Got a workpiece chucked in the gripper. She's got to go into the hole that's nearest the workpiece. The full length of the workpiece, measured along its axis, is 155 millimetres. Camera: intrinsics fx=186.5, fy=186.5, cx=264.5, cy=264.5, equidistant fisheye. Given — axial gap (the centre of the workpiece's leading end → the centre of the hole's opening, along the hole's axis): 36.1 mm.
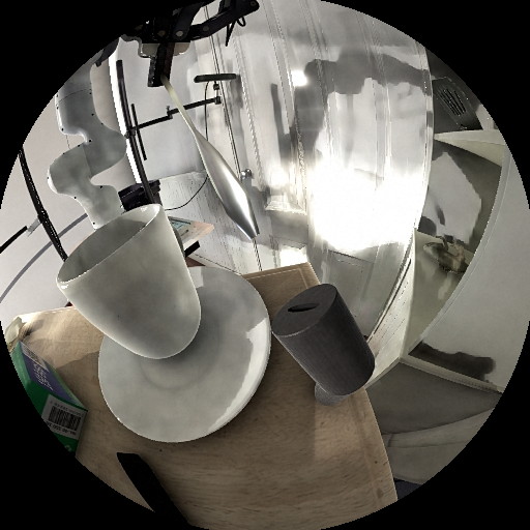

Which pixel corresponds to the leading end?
(255, 236)
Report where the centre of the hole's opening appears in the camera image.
(302, 307)
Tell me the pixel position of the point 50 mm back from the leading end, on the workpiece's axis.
(203, 147)
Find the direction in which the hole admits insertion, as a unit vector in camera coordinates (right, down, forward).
[0.59, 0.80, 0.13]
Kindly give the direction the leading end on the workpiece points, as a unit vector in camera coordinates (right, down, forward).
[0.49, 0.87, 0.06]
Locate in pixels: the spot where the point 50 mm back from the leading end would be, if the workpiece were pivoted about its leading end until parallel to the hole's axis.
(190, 150)
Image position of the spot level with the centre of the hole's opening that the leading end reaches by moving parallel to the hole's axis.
(304, 305)
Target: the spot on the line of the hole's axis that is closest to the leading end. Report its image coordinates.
(252, 238)
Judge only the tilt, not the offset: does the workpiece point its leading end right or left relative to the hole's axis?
left
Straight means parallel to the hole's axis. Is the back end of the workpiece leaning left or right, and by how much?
Right, 7°
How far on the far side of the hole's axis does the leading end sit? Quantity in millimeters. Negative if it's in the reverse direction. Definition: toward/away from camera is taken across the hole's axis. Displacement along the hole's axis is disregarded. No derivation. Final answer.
1.0
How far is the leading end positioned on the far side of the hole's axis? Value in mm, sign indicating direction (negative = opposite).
1.0
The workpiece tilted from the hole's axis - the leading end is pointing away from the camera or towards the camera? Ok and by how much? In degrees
towards, 4°
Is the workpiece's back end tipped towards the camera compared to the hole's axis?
no
